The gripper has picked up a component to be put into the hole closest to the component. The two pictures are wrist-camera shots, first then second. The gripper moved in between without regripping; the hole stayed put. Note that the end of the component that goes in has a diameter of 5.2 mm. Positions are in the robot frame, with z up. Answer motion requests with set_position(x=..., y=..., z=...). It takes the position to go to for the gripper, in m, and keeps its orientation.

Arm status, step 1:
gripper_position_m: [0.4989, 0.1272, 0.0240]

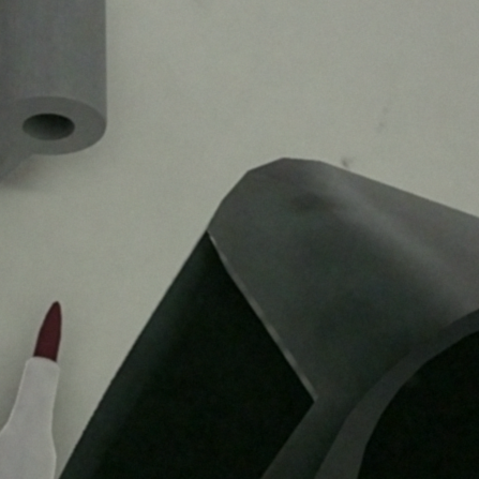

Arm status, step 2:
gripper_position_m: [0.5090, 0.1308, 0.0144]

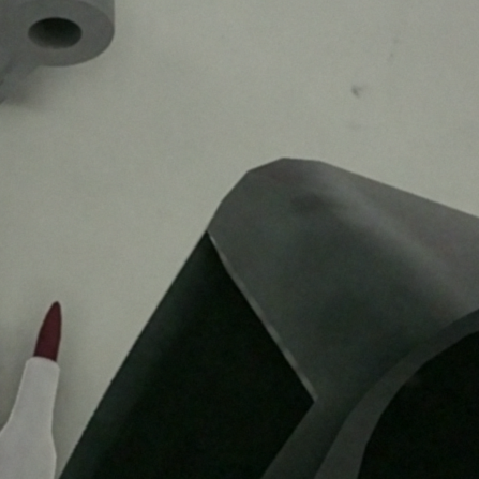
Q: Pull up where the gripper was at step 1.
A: [0.4989, 0.1272, 0.0240]

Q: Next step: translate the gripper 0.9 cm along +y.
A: set_position(x=0.5090, y=0.1398, z=0.0144)
